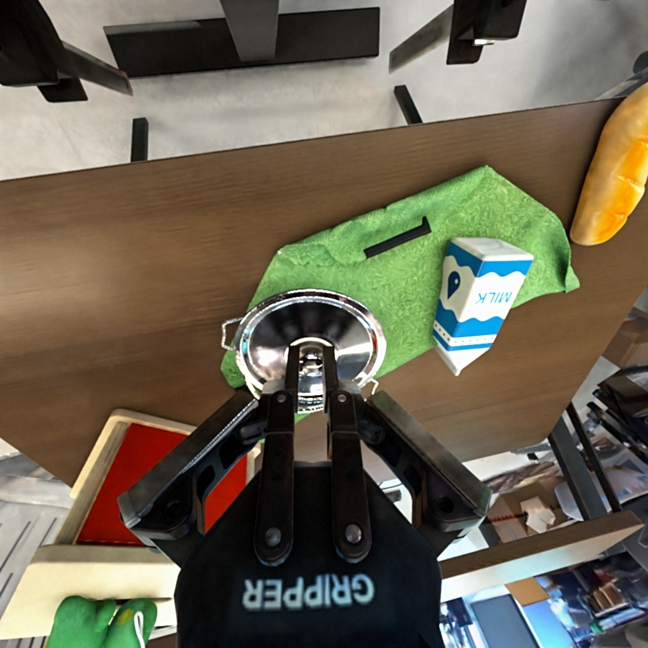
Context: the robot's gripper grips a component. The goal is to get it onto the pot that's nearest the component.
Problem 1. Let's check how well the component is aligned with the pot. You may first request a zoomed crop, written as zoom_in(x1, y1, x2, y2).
zoom_in(140, 130, 420, 410)
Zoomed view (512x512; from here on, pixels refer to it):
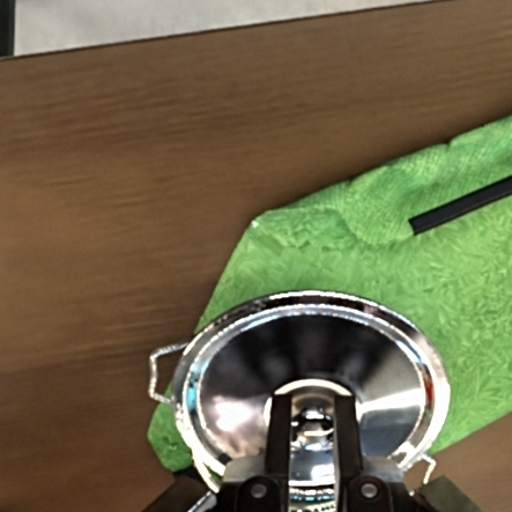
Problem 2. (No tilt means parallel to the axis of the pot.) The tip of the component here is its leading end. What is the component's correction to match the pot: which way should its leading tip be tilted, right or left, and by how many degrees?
Left, 8 degrees
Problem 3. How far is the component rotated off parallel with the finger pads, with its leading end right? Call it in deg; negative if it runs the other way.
0
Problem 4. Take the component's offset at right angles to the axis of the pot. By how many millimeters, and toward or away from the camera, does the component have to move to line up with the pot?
30 mm away from the camera.
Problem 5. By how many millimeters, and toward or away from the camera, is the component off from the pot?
30 mm toward the camera.
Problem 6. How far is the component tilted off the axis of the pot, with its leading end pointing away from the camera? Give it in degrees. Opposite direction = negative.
-1
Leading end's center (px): [312, 407]
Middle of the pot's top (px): [310, 442]
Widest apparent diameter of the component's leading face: 276 px
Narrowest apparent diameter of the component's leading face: 206 px
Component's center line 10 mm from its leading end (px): [312, 427]
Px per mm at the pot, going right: 2.4
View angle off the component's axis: 43 degrees
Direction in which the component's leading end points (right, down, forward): [-0.04, -0.60, 0.80]
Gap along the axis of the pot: 13 mm
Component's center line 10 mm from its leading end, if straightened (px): [316, 426]
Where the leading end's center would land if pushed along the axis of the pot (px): [307, 386]
